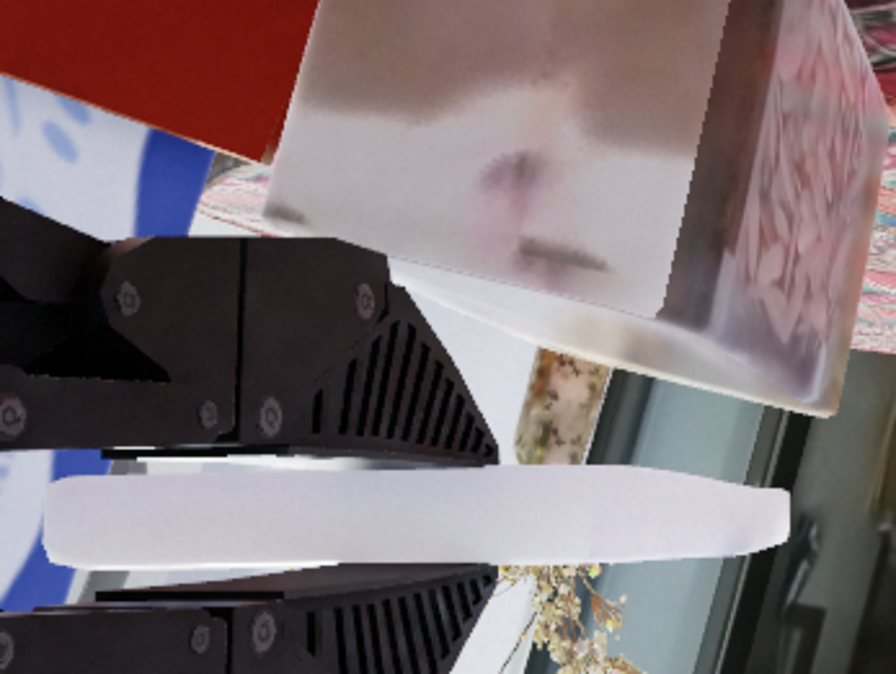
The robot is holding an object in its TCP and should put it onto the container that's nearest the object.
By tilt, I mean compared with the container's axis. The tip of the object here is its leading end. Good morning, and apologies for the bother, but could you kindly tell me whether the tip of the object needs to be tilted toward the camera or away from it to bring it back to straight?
Toward

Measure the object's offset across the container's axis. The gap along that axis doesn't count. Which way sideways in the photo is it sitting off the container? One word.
left

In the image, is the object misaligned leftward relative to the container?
Yes

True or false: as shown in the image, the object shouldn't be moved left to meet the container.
True

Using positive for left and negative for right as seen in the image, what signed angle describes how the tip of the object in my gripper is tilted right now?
15°

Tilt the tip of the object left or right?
Right

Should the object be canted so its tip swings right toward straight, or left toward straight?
Right
